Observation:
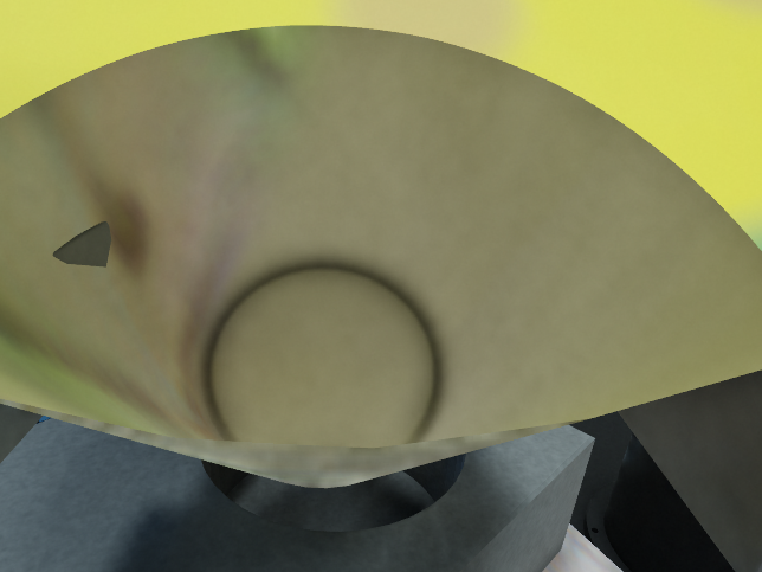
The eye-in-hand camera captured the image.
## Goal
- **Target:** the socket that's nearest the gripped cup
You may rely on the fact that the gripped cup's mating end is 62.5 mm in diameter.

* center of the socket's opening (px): (333, 427)
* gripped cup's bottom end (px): (322, 365)
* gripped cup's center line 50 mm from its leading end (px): (324, 244)
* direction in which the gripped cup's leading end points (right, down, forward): [-0.04, 0.42, 0.91]
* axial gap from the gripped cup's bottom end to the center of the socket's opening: 17 mm
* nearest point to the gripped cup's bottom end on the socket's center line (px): (335, 366)
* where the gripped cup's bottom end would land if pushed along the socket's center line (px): (321, 426)
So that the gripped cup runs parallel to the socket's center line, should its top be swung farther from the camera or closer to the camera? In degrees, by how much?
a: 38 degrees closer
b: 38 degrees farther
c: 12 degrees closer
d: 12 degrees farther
b
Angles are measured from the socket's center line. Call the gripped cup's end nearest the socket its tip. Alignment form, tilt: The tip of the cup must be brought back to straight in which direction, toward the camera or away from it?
The tip must be brought back 38° toward the camera.
